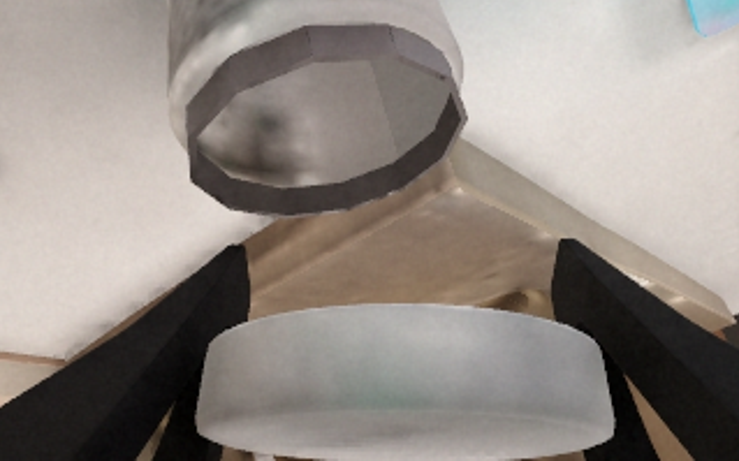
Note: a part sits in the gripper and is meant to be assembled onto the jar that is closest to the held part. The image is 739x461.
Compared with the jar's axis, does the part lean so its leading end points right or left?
Right
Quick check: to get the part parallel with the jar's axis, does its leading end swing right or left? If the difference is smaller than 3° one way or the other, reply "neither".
Left
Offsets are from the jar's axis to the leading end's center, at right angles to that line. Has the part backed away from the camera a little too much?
Yes
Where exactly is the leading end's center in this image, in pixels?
[402, 364]
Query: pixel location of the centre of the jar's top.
[332, 149]
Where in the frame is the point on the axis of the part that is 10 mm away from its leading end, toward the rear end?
[403, 436]
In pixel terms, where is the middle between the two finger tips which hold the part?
[399, 267]
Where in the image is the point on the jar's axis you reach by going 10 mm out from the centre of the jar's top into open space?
[342, 194]
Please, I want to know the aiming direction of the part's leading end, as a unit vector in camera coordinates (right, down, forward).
[0.01, -0.79, 0.61]
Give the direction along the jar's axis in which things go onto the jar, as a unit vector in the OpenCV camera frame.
[-0.23, -0.76, 0.60]
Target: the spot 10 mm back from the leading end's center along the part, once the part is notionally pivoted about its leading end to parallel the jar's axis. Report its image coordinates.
[419, 434]
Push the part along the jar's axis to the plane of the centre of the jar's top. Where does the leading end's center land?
[352, 158]
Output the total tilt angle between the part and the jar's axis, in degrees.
14.1°
